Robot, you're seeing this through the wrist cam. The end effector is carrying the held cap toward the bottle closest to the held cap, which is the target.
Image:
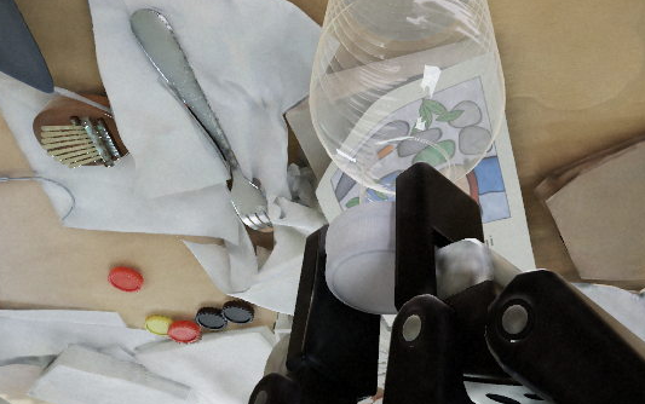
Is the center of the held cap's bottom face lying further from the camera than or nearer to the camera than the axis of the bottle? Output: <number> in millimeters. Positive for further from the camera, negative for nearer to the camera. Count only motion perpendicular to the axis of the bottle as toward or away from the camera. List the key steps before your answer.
Leading end at [385, 241], bottle at [405, 179]
Gap along the axis ≈ 24.4 mm
Pushed straight on, it lands at [388, 171]
Its miss has a component of 7.5 px nearer to the camera
Scale that way ≈ 2.69 px/mm
Offset = 7.5 / 2.69 = 2.8 mm
Answer: -2.8
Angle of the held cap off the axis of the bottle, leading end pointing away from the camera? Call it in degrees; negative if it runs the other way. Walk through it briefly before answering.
If it were straight, the held cap would be seen about 50° from end-on
It's seen about 51° from end-on
Its tail end leans 51 - 50 = 1° further from the camera, so its leading end points nearer to the camera
Answer: -1
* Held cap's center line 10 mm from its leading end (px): [385, 276]
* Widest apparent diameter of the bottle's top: 102 px
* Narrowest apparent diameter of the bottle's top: 73 px
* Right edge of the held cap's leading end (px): [446, 242]
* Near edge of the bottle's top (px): [406, 139]
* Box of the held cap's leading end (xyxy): [326, 200, 446, 277]
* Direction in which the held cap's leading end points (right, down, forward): [0.08, -0.66, 0.75]
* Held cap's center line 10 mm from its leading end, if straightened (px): [384, 276]
